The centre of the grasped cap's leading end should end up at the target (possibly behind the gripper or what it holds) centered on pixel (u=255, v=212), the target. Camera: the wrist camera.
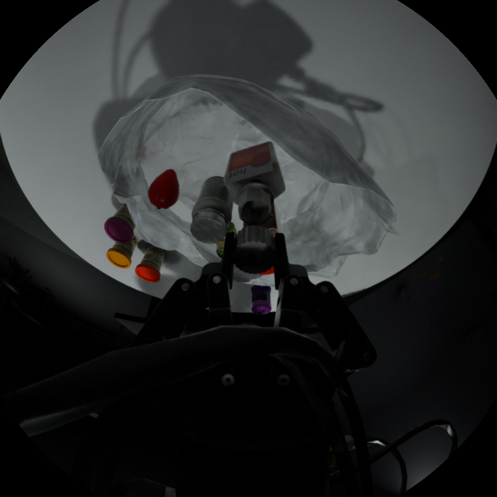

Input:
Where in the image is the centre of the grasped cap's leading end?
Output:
(254, 243)

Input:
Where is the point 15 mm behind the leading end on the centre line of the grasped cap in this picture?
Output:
(254, 255)

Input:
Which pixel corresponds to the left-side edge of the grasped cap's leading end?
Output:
(233, 243)

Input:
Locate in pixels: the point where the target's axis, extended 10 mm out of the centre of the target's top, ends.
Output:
(255, 220)

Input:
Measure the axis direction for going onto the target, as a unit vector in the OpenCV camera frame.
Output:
[0.02, -0.74, 0.67]

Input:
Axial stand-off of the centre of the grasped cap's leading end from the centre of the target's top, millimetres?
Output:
16.6 mm

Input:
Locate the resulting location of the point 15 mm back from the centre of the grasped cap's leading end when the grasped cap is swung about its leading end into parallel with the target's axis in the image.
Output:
(254, 257)

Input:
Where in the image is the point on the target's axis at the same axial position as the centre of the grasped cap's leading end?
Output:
(255, 226)

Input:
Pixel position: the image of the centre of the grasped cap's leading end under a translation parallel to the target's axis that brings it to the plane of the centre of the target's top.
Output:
(254, 228)

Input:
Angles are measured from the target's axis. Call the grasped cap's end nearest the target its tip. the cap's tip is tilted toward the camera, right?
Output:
no

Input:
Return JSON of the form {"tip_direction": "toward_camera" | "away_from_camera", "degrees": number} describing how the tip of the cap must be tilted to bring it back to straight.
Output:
{"tip_direction": "toward_camera", "degrees": 10}

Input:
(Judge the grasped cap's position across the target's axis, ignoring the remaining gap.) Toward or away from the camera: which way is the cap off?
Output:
Away from the camera
